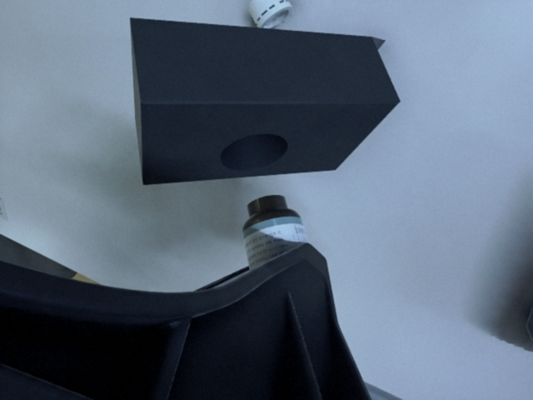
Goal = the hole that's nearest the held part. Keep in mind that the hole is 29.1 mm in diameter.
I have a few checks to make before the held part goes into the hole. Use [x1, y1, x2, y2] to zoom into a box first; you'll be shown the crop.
[150, 80, 340, 270]
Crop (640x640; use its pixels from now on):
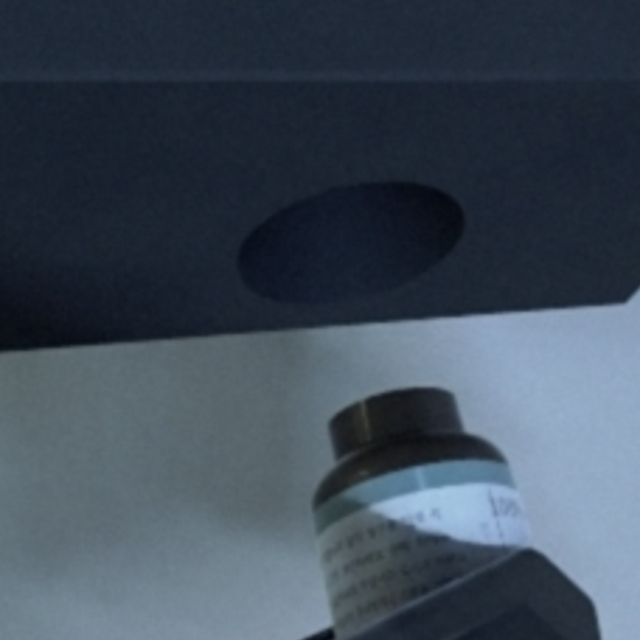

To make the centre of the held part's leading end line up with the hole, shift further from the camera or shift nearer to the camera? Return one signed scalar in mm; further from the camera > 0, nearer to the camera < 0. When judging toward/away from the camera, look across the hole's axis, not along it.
-1.9

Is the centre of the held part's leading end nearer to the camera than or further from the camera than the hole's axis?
Further

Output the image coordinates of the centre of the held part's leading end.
x=392, y=416

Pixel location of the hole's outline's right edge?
x=464, y=219

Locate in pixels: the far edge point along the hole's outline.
x=363, y=297

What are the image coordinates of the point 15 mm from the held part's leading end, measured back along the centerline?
x=421, y=534

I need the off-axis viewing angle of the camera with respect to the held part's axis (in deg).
69

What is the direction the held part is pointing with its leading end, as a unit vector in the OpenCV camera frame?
[-0.22, -0.91, 0.36]

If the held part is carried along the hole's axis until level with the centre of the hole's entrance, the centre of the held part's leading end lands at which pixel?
x=351, y=255

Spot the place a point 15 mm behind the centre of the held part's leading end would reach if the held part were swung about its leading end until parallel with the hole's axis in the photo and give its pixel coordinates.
x=421, y=534
